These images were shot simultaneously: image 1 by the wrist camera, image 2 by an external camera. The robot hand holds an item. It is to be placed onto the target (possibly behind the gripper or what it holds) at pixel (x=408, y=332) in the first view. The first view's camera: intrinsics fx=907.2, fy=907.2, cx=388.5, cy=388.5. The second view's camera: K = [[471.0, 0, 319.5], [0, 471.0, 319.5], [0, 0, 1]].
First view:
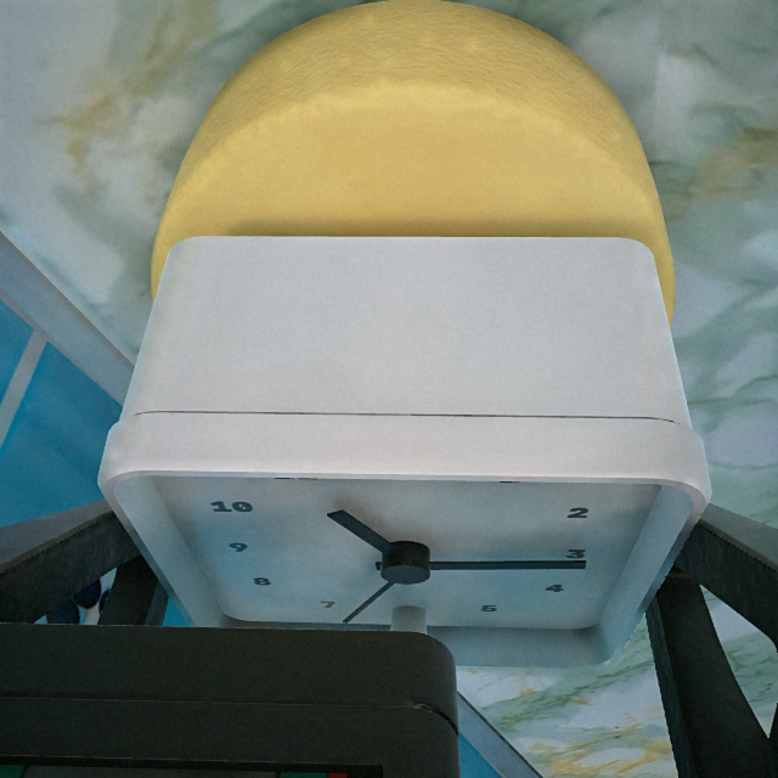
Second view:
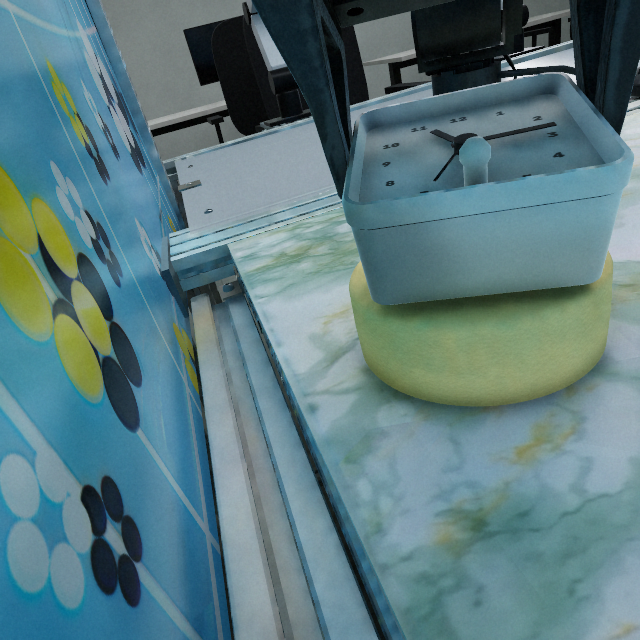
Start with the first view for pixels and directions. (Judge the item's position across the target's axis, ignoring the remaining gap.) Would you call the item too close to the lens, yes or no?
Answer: No
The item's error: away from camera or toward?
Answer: Away from the camera.
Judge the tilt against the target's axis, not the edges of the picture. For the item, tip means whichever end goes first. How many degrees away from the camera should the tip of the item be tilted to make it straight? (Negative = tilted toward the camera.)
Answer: 12°
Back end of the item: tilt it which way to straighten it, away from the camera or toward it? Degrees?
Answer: Toward the camera, 12°
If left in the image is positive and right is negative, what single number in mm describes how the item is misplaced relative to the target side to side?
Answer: -1 mm
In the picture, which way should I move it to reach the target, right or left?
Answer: left
